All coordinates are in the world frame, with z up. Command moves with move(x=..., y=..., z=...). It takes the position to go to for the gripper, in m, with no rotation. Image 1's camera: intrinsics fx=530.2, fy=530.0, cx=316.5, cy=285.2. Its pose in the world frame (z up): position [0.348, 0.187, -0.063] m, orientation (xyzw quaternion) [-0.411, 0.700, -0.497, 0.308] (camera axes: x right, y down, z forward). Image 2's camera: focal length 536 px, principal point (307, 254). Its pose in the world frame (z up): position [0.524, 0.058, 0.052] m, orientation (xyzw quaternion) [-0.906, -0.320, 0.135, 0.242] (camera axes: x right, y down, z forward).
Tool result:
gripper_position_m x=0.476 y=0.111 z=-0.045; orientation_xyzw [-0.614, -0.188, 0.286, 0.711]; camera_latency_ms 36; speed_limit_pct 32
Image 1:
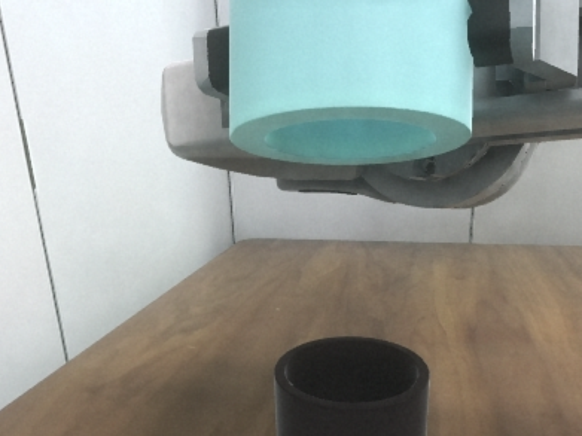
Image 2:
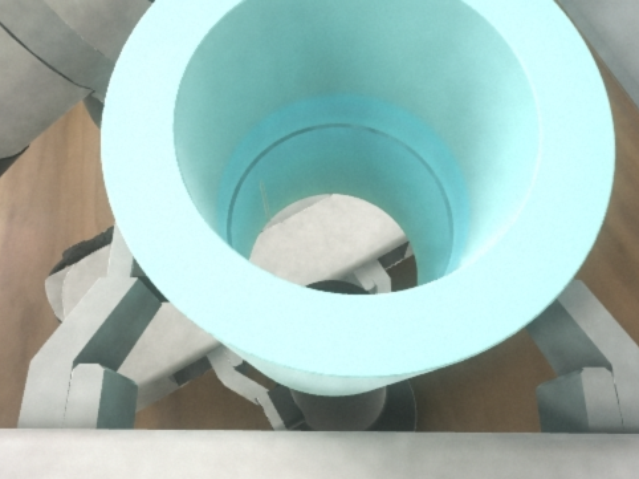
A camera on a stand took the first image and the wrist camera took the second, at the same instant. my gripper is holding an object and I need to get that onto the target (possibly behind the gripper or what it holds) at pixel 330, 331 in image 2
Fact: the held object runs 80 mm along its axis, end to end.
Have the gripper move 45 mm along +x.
move(x=0.521, y=0.111, z=-0.045)

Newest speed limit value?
32%

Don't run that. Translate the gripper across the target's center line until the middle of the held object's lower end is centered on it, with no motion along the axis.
move(x=0.467, y=0.116, z=-0.045)
